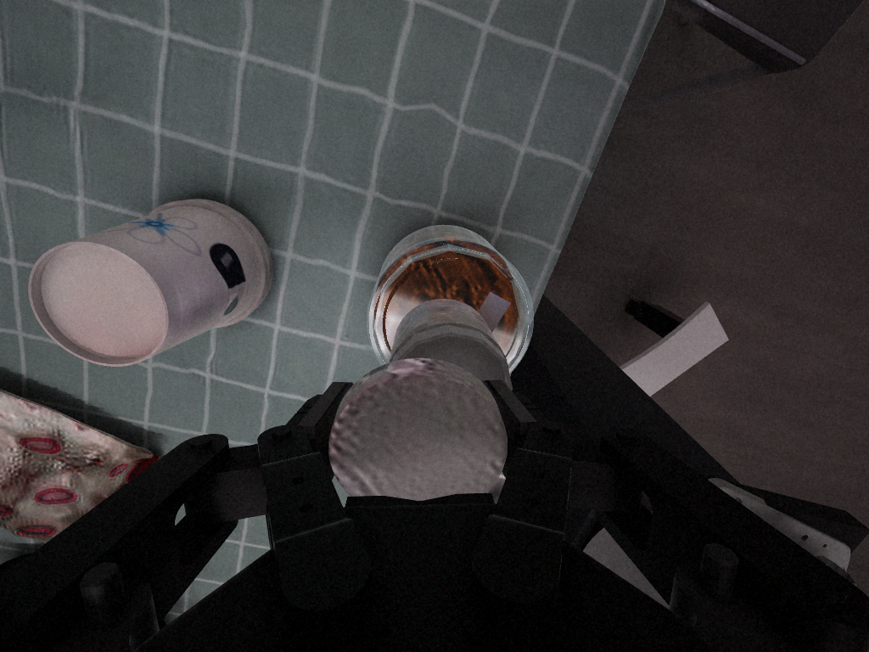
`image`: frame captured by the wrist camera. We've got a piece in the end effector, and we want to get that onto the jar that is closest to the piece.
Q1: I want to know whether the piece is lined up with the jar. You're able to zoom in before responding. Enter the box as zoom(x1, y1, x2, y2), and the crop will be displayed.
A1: zoom(170, 210, 540, 580)
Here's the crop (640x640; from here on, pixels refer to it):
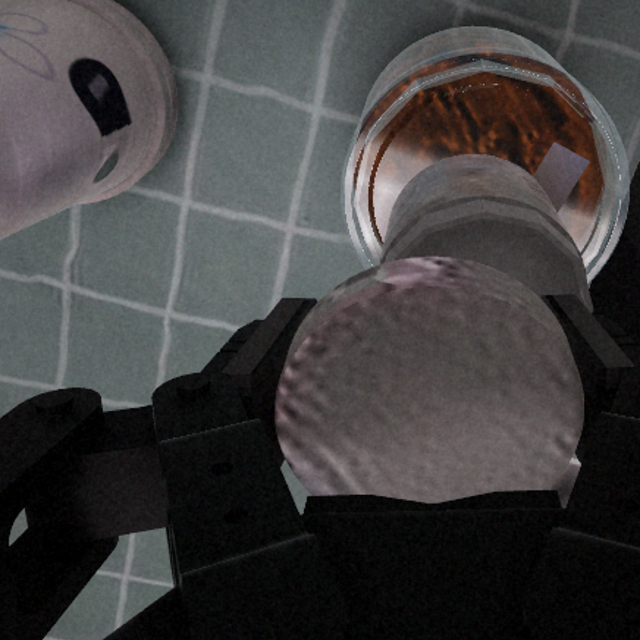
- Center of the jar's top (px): (484,313)
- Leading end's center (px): (430,385)
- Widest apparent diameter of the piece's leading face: 288 px
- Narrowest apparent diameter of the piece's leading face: 240 px
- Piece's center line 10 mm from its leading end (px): (431,419)
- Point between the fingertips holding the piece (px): (430,341)
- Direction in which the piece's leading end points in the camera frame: [-0.04, -0.37, 0.93]
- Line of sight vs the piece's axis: 36°
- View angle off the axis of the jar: 30°
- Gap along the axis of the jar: 25.1 mm
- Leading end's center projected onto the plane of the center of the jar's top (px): (429,318)
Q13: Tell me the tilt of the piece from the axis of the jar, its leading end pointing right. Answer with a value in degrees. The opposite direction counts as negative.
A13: 0
